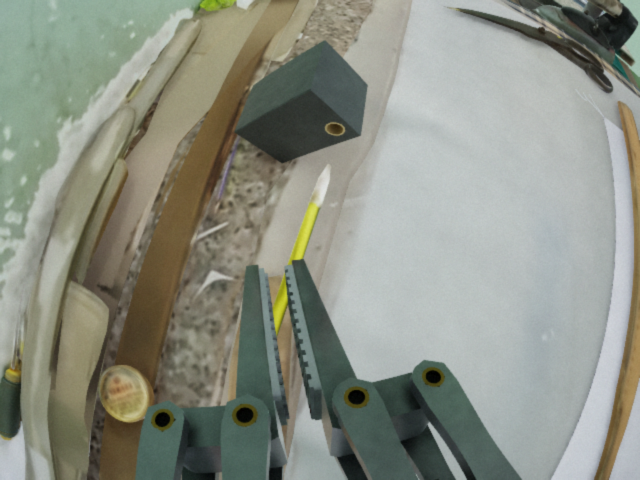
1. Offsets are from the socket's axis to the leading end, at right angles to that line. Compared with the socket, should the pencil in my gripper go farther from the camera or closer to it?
It should go farther from the camera.

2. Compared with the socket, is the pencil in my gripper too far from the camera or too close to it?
It's too close to the camera.

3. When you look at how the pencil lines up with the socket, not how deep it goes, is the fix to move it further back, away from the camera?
Yes

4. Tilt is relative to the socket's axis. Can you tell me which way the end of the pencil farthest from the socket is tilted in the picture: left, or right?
Left
